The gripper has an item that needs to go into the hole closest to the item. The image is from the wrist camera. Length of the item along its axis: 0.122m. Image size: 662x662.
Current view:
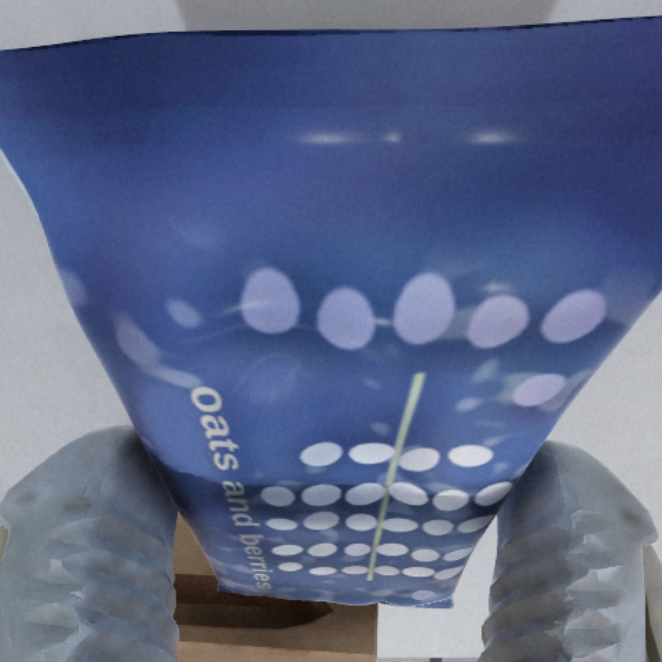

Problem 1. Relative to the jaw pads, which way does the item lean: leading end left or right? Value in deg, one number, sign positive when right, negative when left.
0

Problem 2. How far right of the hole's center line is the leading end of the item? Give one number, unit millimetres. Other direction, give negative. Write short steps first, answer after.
Leading end at (335, 600), hole at (217, 600)
Gap along the axis ≈ 3.7 mm
Pushed straight in, it lands at (334, 605)
Its miss has a component of 115.0 px right
Scale that way ≈ 3.49 px/mm
Offset = 115.0 / 3.49 = 33.0 mm
So: 33.0

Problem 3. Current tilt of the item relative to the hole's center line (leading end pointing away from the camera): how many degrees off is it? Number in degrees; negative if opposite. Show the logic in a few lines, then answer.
If it were straight, the item would be seen about 24° from end-on
It's seen about 19° from end-on
Its rear end leans 24 - 19 = 5° closer to the camera, so its leading end points farther from the camera
So: 5

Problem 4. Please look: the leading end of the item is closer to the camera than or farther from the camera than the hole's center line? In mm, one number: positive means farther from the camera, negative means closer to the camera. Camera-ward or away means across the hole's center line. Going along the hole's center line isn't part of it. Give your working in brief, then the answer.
Leading end at (335, 600), hole at (217, 600)
Gap along the axis ≈ 3.7 mm
Pushed straight in, it lands at (334, 605)
Its miss has a component of 29.8 px closer to the camera
Scale that way ≈ 3.18 px/mm
Offset = 29.8 / 3.18 = 9.4 mm
So: -9.4

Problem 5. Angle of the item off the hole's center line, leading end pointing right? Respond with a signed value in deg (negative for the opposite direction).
2

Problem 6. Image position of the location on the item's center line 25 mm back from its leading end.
(337, 565)

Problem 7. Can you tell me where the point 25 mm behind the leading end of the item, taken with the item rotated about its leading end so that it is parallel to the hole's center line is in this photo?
(338, 558)
